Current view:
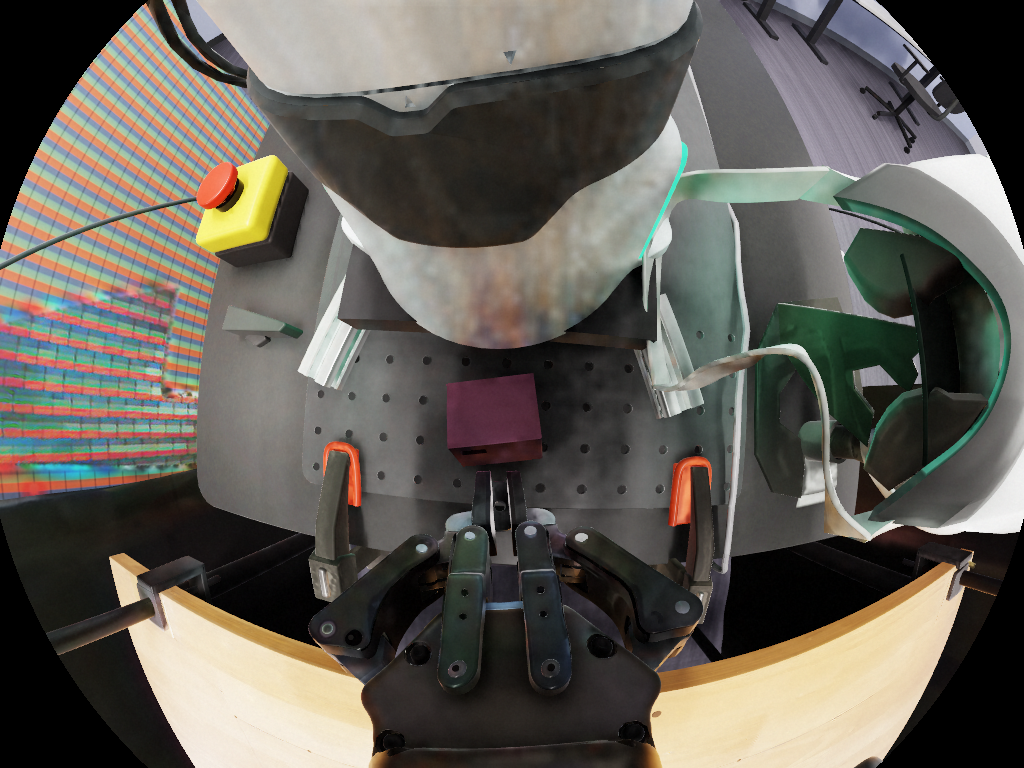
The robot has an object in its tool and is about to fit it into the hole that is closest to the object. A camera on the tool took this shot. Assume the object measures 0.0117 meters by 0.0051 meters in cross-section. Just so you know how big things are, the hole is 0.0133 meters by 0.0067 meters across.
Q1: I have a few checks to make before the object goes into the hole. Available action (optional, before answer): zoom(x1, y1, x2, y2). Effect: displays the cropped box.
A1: zoom(410, 420, 550, 560)
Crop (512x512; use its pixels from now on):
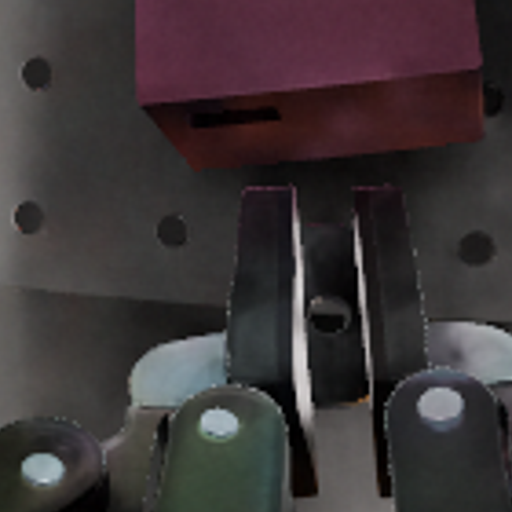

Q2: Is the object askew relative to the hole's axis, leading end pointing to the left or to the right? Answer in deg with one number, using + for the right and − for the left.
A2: 0

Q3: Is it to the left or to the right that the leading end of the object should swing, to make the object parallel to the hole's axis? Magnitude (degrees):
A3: 0°

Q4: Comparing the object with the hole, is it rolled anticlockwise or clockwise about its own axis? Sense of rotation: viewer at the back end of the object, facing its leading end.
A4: clockwise

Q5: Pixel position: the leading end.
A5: [320, 227]

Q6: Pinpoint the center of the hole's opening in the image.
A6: [232, 118]

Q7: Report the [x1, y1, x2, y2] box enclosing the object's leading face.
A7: [282, 221, 358, 232]

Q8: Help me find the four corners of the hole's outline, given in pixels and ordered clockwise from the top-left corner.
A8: [181, 115], [275, 106], [282, 120], [191, 129]

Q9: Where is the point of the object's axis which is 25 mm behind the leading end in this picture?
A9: [334, 404]

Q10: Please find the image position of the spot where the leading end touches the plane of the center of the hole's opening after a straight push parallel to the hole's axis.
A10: [311, 120]

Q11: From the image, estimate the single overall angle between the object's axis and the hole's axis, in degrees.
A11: 1°

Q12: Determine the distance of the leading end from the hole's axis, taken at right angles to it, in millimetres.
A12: 11.7 mm
